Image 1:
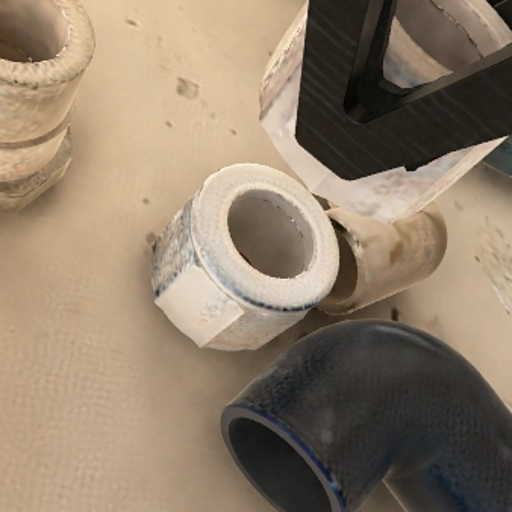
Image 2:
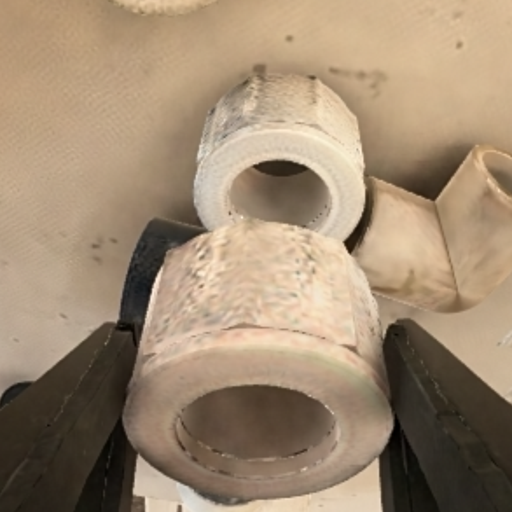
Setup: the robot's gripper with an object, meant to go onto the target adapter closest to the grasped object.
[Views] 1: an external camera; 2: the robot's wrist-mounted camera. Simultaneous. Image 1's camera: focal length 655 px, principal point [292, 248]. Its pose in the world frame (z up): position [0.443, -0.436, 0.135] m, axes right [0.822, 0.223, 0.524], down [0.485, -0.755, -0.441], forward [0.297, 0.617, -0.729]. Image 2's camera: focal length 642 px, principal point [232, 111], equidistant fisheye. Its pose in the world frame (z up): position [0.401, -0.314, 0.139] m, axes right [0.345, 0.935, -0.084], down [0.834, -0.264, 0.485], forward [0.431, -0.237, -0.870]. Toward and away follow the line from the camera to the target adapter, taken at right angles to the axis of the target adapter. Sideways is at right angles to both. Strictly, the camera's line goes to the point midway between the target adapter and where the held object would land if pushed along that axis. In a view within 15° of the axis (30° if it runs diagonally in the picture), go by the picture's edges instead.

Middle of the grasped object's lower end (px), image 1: [350, 134]
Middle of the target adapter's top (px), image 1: [272, 232]
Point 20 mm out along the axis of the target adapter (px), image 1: [322, 187]
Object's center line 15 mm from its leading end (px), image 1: [399, 77]
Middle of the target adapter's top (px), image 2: [278, 202]
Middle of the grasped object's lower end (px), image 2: [261, 309]
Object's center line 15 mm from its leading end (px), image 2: [259, 374]
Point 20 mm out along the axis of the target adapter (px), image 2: [275, 265]
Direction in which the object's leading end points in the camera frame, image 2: [0.06, -0.43, 0.90]
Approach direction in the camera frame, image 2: [0.08, -0.49, 0.87]
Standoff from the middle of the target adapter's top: 35.7 mm
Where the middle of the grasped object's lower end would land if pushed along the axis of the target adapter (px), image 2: [269, 188]
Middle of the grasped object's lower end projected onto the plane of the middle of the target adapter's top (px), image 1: [255, 225]
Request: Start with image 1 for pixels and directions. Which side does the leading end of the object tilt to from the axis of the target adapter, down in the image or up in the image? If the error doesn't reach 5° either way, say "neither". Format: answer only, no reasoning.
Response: neither
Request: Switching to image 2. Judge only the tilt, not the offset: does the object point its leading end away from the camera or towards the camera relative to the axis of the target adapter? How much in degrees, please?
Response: 4° away
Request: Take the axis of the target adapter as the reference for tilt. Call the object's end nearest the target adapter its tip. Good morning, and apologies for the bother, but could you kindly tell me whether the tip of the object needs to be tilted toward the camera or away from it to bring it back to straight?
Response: Toward
